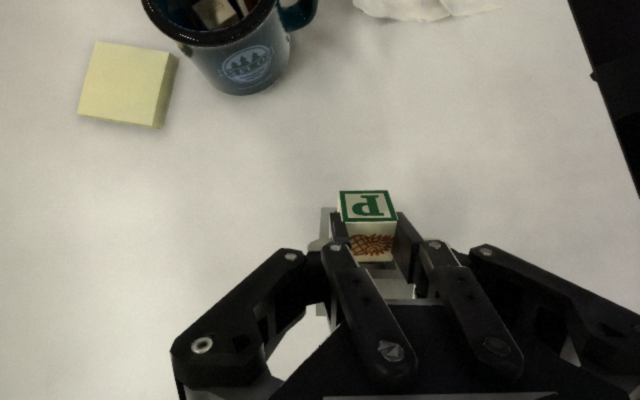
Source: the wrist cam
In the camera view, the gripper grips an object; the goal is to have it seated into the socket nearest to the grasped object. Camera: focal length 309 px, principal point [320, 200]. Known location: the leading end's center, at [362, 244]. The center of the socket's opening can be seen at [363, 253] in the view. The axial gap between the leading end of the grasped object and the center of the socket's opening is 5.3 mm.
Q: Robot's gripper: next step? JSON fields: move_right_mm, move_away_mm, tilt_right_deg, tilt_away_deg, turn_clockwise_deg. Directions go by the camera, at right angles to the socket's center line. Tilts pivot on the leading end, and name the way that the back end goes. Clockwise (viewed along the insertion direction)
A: {"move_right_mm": 0.7, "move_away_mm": -1.6, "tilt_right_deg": -2, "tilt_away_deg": 15, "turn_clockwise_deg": 3}
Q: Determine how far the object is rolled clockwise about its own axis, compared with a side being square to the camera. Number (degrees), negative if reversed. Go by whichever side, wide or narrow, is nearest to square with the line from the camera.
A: -11.6
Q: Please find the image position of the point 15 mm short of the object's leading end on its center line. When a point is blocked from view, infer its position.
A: [364, 225]
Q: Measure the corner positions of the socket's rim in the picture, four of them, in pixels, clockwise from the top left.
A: [335, 239], [386, 240], [396, 269], [335, 268]
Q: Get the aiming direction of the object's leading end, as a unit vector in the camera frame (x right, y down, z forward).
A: [0.00, 0.81, 0.58]
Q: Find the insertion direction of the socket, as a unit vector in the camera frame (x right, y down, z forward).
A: [0.00, 0.94, 0.35]
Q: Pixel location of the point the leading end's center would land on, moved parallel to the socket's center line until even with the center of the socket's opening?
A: [362, 252]
